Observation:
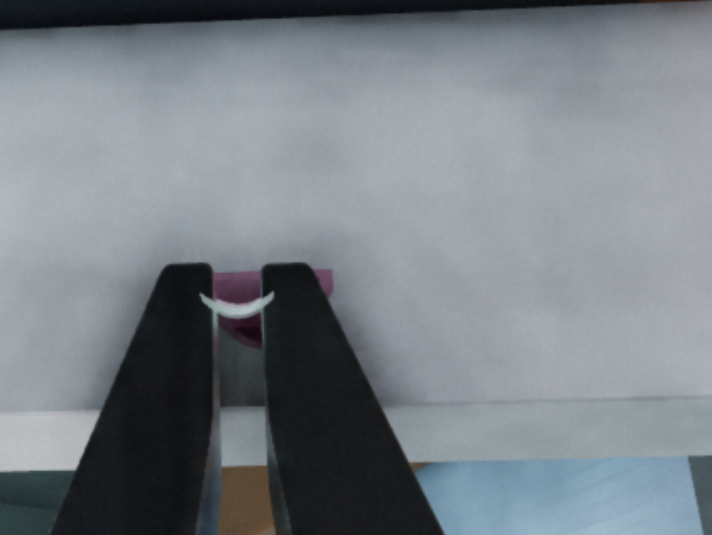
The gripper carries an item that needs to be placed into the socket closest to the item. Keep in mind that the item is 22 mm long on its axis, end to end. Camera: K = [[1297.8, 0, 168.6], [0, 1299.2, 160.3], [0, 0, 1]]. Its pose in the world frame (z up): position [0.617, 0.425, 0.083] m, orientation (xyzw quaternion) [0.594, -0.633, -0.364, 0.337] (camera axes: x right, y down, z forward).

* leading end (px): (239, 305)
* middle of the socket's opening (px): (265, 310)
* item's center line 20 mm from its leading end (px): (237, 307)
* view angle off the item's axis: 1 degree
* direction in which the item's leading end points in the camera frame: [0.06, 0.10, 0.99]
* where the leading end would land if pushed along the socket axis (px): (239, 310)
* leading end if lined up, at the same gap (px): (265, 305)
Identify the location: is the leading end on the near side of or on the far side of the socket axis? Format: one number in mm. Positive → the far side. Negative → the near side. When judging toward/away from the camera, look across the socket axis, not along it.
0.1
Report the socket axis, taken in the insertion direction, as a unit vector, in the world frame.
[-1.00, 0.00, 0.00]
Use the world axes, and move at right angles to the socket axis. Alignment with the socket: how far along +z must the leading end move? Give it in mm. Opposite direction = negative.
0.1
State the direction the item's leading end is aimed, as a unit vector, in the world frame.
[-0.91, 0.00, -0.42]
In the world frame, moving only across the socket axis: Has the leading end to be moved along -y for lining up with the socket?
yes
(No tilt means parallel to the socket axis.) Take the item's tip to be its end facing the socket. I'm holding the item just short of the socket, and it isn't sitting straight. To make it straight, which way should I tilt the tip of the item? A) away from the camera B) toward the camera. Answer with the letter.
B
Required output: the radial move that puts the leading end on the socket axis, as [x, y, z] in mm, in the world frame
[0.0, -2.3, 0.1]
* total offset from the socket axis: 2.3 mm
